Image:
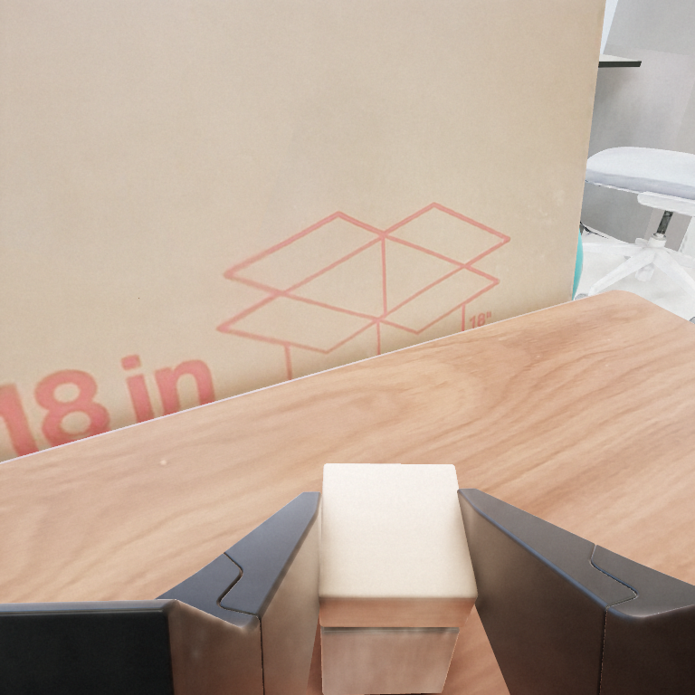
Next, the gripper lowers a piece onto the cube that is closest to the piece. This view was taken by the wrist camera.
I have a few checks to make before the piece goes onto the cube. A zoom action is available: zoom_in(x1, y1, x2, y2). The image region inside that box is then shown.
zoom_in(170, 395, 470, 695)
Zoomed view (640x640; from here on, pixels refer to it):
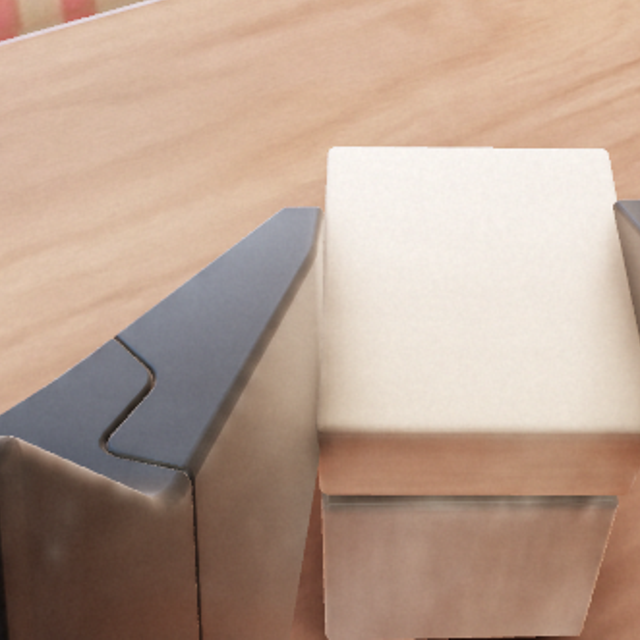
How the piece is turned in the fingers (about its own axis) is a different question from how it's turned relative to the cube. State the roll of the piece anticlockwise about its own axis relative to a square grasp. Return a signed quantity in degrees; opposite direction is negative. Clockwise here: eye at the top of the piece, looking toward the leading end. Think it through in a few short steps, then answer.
Across its leading end, its midline runs from (326, 347) to (607, 349)
Square in the fingers, that would run from (326, 351) to (607, 345)
So it's rolled about 2° clockwise
So: -2
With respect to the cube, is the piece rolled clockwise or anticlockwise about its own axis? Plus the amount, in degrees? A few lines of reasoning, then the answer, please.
Across its leading end, its midline runs from (326, 347) to (607, 349)
Matched to the cube, that would run from (326, 350) to (607, 346)
So it's rolled about 1° clockwise
So: 1° clockwise
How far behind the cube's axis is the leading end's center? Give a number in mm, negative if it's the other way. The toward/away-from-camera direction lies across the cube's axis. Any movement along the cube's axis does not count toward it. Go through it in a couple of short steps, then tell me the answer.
Leading end at (466, 348), cube at (460, 366)
Gap along the axis ≈ 4.1 mm
Pushed straight on, it lands at (463, 370)
Its miss has a component of 3.8 px toward the viewer
Scale that way ≈ 8.74 px/mm
Offset = 3.8 / 8.74 = 0.4 mm
So: -0.4
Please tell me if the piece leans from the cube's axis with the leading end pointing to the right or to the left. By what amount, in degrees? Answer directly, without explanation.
1° right
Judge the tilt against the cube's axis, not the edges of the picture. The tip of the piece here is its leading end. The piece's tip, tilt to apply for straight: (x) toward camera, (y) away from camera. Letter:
x
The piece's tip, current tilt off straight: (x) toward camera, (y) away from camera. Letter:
y
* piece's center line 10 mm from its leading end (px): (472, 301)
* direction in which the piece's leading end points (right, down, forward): [0.00, 0.74, 0.67]
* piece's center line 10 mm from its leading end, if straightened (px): (475, 289)
